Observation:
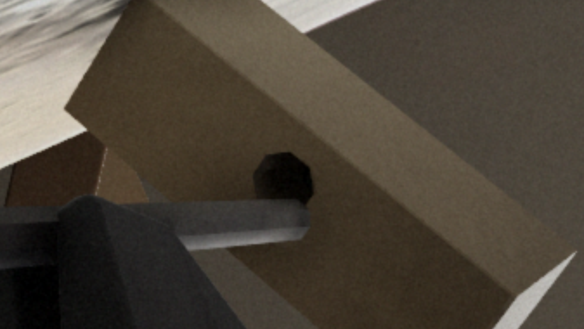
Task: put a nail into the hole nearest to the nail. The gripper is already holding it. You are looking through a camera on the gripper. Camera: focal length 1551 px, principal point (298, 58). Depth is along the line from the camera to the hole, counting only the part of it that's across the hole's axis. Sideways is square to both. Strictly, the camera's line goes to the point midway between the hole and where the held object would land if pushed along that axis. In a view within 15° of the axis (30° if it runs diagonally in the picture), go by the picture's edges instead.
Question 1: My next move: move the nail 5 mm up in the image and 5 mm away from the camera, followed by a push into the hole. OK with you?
Not yet. Tilt the nail's back end 6° down in the image and 5° away from the camera, pivoting on its leading end. Then make that move, and push it straight in.
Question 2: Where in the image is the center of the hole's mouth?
(282, 184)
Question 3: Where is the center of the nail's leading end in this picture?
(292, 219)
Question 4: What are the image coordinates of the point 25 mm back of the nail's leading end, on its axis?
(209, 225)
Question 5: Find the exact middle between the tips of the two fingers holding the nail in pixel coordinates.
(80, 231)
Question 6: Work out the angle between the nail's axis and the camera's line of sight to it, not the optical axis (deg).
21
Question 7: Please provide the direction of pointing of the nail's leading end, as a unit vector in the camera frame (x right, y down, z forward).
[0.35, 0.07, 0.93]
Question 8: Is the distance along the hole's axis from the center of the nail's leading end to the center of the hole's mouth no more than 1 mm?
No
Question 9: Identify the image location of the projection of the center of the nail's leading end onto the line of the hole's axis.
(245, 197)
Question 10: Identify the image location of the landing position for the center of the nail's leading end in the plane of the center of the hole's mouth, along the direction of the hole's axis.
(328, 205)
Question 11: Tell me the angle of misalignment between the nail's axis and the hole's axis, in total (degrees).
8
